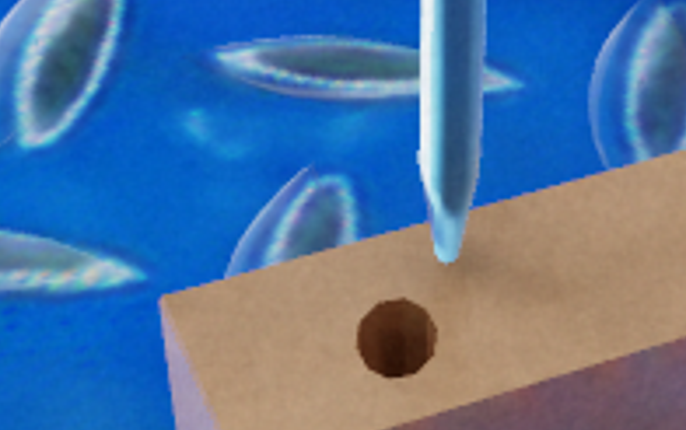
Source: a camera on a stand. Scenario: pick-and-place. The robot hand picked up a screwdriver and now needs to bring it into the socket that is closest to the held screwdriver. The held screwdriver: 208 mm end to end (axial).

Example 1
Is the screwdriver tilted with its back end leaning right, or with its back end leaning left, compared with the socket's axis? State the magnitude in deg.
0.1° left
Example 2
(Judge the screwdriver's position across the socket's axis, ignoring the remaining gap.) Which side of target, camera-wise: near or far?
Far.
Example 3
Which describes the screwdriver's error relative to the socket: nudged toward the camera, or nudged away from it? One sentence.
It's nudged away from the camera.
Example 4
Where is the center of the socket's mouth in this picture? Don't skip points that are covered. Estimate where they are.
(396, 338)
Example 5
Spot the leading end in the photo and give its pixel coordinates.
(447, 251)
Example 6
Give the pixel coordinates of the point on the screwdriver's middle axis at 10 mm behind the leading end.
(447, 147)
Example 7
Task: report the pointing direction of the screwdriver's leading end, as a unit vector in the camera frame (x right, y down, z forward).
[-0.04, 0.69, 0.73]
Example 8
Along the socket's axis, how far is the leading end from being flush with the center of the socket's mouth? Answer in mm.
0 mm
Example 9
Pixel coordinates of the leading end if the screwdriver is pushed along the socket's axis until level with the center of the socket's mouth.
(447, 253)
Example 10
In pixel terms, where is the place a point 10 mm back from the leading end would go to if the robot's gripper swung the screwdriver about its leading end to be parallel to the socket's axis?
(447, 147)
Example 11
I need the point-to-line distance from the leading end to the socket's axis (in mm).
9
